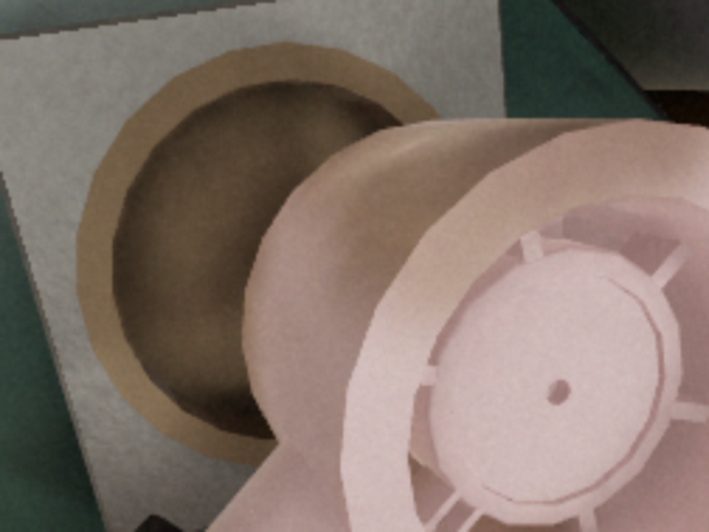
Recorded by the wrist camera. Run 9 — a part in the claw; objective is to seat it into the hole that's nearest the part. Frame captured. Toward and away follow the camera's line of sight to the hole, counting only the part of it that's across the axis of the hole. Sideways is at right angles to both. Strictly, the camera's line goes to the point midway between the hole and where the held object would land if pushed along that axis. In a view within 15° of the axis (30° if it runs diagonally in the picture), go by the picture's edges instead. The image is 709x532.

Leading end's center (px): [430, 322]
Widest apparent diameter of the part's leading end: 389 px
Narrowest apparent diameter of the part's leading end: 342 px
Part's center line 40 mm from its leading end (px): [572, 399]
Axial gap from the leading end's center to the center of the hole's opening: 30.0 mm
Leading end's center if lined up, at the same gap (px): [359, 310]
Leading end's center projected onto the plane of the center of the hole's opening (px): [359, 283]
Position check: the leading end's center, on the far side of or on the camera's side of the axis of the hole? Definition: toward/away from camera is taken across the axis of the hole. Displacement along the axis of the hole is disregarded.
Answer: Far side
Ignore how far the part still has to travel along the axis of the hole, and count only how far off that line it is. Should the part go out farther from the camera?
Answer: No
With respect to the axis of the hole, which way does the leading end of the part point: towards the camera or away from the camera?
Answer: Away
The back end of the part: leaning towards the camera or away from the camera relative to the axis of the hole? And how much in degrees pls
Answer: Towards, 3°
